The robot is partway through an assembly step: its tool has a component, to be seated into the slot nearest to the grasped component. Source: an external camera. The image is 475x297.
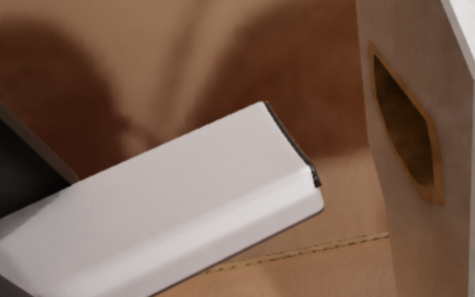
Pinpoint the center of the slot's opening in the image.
(399, 122)

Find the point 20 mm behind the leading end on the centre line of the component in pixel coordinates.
(175, 207)

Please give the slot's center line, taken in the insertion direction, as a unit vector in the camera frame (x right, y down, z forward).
[0.98, -0.18, 0.12]

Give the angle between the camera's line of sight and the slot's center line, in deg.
78

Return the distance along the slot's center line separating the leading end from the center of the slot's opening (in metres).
0.0171

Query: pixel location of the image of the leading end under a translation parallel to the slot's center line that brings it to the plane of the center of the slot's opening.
(404, 131)

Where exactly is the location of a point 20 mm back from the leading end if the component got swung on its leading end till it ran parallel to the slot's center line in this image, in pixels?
(164, 172)

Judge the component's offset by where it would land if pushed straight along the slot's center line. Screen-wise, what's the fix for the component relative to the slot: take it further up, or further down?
Take it further up on the screen.

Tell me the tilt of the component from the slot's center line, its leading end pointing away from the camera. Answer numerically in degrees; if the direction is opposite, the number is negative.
4

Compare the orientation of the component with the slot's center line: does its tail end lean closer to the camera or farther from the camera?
closer

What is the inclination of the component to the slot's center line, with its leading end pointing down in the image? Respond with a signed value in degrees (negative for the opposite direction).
-16

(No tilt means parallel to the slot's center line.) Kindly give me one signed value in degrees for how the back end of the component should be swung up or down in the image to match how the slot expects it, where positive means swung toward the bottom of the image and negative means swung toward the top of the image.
-16°

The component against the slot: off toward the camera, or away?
toward the camera

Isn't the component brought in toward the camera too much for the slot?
Yes
